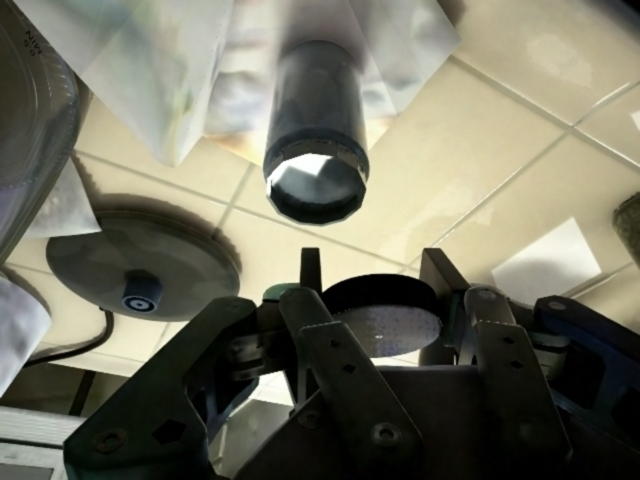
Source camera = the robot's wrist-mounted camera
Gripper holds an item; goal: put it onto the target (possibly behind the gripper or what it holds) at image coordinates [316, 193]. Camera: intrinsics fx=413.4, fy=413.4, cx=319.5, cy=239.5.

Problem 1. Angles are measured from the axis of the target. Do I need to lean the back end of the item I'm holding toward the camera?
Yes.
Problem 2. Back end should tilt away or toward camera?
toward
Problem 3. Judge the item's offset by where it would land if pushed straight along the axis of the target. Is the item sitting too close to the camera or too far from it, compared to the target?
Too far
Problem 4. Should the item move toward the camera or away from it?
toward
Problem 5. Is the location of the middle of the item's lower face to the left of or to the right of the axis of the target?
Right
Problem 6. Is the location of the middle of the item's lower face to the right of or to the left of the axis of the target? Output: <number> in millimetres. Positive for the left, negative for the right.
-20.6
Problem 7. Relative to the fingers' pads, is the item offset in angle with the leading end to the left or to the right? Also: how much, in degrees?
0°
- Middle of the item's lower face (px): (375, 304)
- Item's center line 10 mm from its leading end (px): (378, 329)
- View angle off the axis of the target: 44°
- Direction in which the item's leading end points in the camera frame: [-0.01, -0.80, 0.60]
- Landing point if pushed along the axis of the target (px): (369, 232)
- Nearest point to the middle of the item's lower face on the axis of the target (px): (314, 268)
